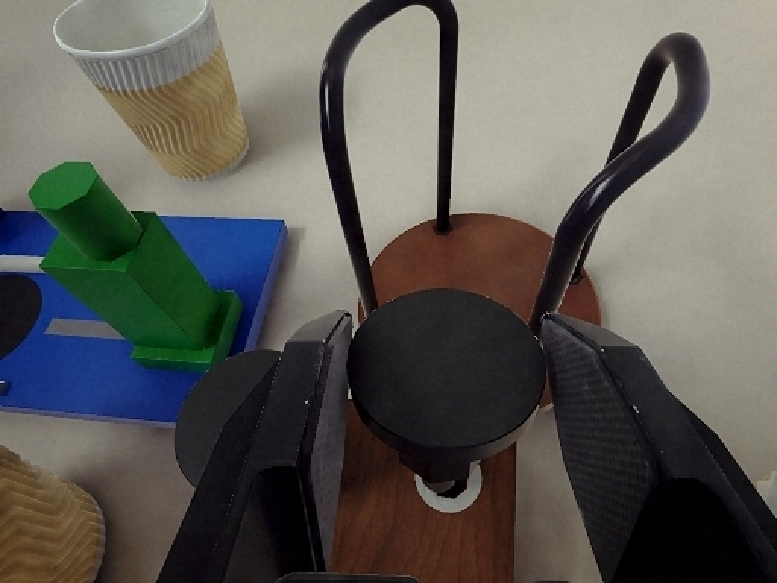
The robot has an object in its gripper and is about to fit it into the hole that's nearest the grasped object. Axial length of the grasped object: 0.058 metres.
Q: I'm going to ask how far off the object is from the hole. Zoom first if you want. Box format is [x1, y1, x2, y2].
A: [350, 420, 510, 580]
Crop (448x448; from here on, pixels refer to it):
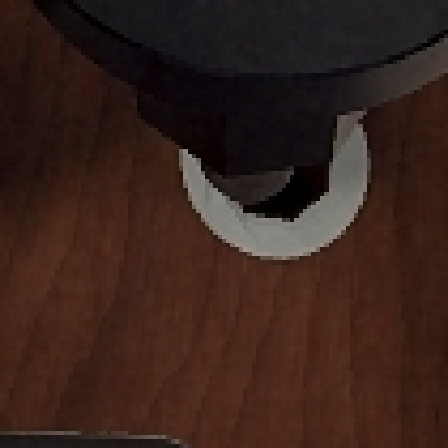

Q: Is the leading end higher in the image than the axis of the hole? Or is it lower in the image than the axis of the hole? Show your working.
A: Leading end at (245, 168), hole at (274, 156)
Gap along the axis ≈ 6.9 mm
Pushed straight in, it lands at (246, 181)
Its miss has a component of 24.5 px toward the bottom of the picture
Scale that way ≈ 9.88 px/mm
Offset = 24.5 / 9.88 = 2.5 mm
Final answer: Lower

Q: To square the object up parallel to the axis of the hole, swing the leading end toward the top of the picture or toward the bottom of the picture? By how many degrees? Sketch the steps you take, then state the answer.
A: Leading end at (245, 168)
30 mm back along its center line: (253, 18)
If it were straight, that would be at (245, 95)
The difference has a component of 79.3 px toward the top of the picture
At about 11.88 px/mm, that's 79.3 / 11.88 = 6.7 mm
Its upper end leans asin(6.7 / 30) = 13° that way, so its leading end points toward the bottom of the picture
Final answer: 13 degrees up

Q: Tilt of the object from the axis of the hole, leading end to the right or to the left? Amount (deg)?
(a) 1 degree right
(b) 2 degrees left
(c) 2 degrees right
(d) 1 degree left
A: b

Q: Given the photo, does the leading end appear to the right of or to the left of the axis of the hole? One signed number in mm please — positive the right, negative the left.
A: -3.2

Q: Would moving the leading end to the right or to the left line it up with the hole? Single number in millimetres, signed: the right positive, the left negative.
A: 3.2

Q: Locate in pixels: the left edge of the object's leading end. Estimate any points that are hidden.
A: (205, 168)

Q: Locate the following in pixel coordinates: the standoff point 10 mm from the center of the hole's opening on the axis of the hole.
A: (276, 136)

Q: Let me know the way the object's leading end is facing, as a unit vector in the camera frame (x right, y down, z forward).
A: [0.05, 0.71, 0.70]

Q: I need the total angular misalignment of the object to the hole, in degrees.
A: 13

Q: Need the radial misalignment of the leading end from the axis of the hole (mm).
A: 4.0
